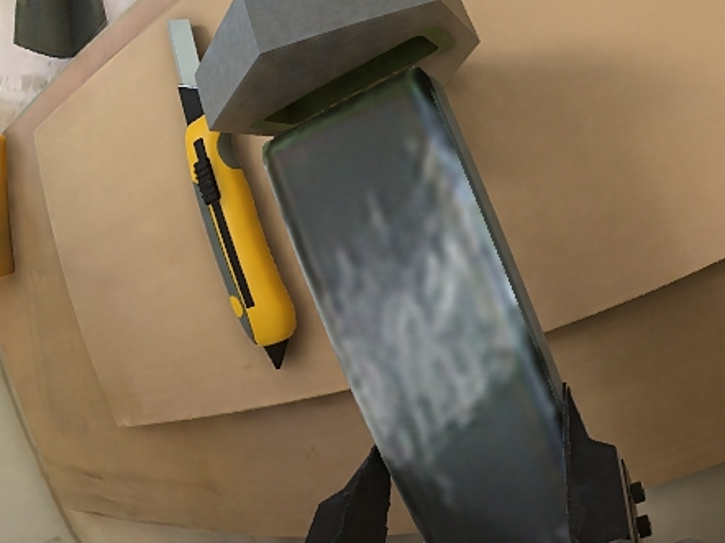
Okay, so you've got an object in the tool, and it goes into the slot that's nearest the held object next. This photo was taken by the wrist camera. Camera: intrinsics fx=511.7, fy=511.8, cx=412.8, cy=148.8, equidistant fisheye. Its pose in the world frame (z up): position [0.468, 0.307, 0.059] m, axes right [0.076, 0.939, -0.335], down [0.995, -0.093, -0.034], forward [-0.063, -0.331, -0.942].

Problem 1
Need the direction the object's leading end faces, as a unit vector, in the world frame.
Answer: [-0.95, -0.31, 0.01]
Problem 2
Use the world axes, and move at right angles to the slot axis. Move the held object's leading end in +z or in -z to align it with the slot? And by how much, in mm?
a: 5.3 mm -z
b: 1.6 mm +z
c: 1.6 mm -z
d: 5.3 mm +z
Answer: a
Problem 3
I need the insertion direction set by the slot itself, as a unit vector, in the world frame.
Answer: [-0.95, -0.31, 0.00]
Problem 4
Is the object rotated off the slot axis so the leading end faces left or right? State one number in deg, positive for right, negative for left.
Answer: -0.4
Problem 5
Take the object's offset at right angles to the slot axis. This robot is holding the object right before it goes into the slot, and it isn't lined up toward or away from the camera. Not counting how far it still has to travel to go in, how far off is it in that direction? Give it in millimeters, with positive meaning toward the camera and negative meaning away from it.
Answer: +4.1 mm
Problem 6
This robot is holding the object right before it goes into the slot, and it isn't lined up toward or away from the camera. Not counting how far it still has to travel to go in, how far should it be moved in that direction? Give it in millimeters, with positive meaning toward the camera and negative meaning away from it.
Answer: -4.1 mm
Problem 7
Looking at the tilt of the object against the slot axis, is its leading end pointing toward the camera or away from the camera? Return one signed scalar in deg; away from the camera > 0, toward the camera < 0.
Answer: -0.3
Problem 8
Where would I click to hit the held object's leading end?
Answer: [344, 108]
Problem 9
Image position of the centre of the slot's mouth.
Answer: [349, 84]
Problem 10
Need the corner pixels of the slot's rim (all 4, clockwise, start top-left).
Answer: [260, 120], [420, 33], [440, 48], [294, 125]
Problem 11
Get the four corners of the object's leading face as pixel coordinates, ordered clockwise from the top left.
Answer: [258, 144], [417, 62], [433, 73], [287, 146]
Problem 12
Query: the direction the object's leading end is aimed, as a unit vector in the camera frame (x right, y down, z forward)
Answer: [-0.37, -0.92, 0.16]
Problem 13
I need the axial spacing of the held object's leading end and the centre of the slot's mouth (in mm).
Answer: 8.3 mm
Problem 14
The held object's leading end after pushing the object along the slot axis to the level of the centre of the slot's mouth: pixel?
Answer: [336, 84]
